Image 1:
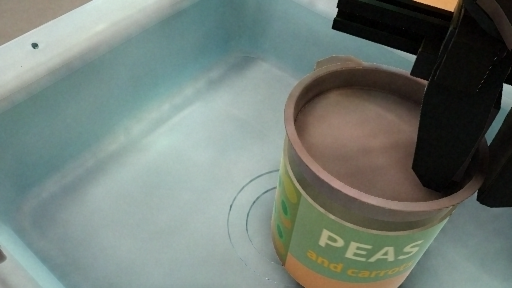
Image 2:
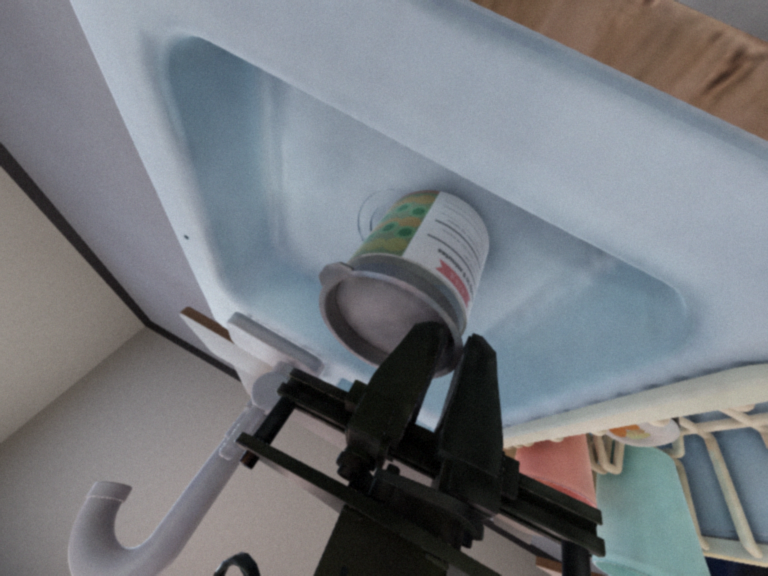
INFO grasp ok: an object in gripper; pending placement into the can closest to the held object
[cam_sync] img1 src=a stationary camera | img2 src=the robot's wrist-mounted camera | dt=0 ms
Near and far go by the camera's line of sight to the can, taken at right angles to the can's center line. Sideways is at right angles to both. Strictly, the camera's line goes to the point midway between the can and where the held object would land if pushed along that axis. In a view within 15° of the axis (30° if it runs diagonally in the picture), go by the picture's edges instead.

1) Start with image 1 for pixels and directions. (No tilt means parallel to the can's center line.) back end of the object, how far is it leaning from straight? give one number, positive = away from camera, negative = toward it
+4°
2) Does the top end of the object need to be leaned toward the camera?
Yes
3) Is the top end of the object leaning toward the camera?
No
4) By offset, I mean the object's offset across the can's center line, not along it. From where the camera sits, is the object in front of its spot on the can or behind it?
in front
